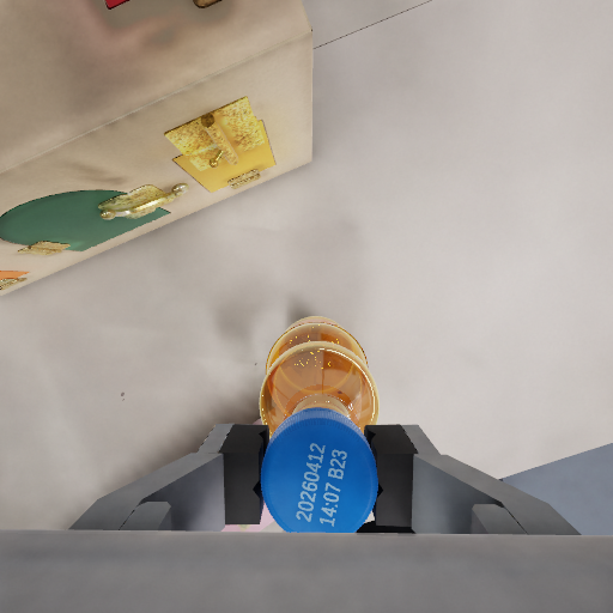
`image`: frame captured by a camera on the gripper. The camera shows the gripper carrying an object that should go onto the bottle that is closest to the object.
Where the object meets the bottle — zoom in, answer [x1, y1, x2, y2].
[150, 320, 420, 590]
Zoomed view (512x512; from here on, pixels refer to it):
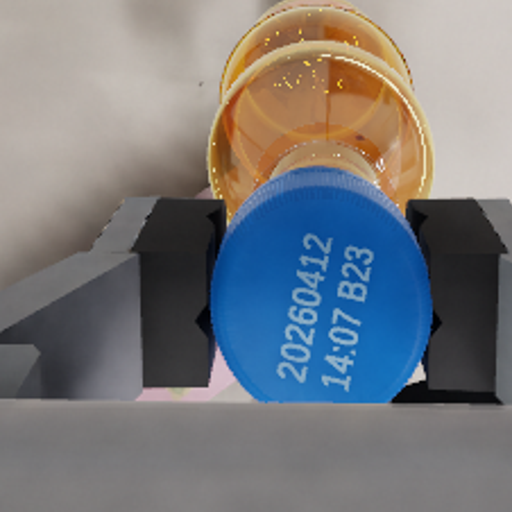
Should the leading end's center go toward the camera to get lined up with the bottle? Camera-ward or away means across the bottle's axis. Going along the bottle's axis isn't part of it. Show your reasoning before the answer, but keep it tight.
Leading end at x=318, y=264, bottle at x=324, y=223
Gap along the axis ≈ 32.0 mm
Pushed straight on, it lands at x=315, y=169
Its miss has a component of 54.2 px toward the camera
Scale that way ≈ 4.75 px/mm
Offset = 54.2 / 4.75 = 11.4 mm
=> no
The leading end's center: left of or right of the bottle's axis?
left
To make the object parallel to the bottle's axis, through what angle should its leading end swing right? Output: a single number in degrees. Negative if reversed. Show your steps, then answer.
Leading end at x=318, y=264
10 mm back along its center line: x=319, y=293
If it were straight, that would be at x=320, y=311
The difference has a component of 0.0 px left
At about 7.82 px/mm, that's 0.0 / 7.82 = 0.0 mm
Its tail end leans asin(0.0 / 10) = 0° that way
=> 0
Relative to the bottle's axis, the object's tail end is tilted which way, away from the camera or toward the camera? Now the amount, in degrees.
toward, 13°
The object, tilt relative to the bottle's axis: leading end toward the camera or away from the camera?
away
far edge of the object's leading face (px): x=324, y=368
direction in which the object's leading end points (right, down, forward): [0.03, 0.13, 0.99]
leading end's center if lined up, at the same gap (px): x=332, y=337
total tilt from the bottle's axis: 13°
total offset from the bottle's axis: 11.5 mm
